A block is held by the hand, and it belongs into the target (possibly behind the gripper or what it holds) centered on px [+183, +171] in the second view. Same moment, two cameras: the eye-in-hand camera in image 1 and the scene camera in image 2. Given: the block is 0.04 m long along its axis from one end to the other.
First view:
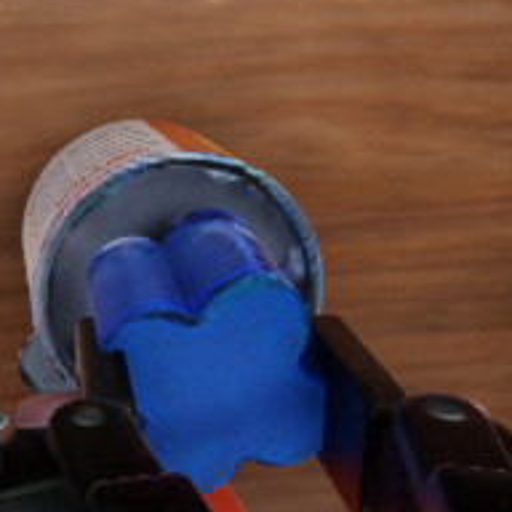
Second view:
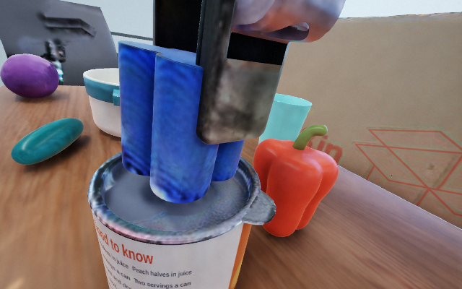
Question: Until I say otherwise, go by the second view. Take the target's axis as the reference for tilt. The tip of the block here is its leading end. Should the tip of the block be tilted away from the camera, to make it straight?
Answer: No
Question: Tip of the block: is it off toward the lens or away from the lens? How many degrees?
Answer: Away from the lens, 2°
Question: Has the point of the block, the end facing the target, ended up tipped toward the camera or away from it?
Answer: Away from it
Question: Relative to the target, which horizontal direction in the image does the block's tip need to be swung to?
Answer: Right
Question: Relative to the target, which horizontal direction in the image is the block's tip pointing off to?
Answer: Left
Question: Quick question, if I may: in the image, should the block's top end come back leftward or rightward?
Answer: It should come back 4° leftward.
